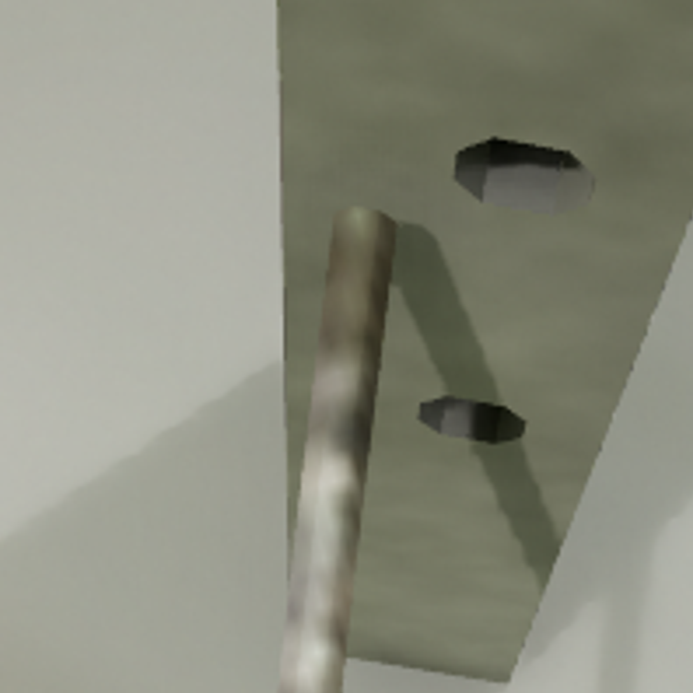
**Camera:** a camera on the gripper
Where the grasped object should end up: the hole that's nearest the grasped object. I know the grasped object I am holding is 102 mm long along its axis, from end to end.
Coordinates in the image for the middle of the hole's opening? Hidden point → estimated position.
(524, 177)

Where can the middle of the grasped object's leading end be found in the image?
(364, 221)

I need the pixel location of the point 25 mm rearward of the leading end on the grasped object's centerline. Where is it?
(341, 679)

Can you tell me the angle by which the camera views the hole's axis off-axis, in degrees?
62°

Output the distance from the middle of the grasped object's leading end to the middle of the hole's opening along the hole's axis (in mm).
3 mm

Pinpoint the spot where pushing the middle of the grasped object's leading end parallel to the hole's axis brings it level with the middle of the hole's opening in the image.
(372, 166)

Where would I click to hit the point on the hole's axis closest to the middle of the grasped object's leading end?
(515, 234)

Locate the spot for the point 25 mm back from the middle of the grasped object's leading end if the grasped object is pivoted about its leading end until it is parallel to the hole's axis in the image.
(298, 674)

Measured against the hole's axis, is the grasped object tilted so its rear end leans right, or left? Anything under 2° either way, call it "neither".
right

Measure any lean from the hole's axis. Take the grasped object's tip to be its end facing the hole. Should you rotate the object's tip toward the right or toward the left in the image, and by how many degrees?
Toward the right, 6°

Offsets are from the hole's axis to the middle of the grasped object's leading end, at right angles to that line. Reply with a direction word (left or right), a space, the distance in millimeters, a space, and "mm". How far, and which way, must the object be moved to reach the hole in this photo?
right 8 mm

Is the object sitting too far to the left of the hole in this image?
Yes

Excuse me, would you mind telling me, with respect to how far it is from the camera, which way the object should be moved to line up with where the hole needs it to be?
Nearer the camera

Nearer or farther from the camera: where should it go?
nearer
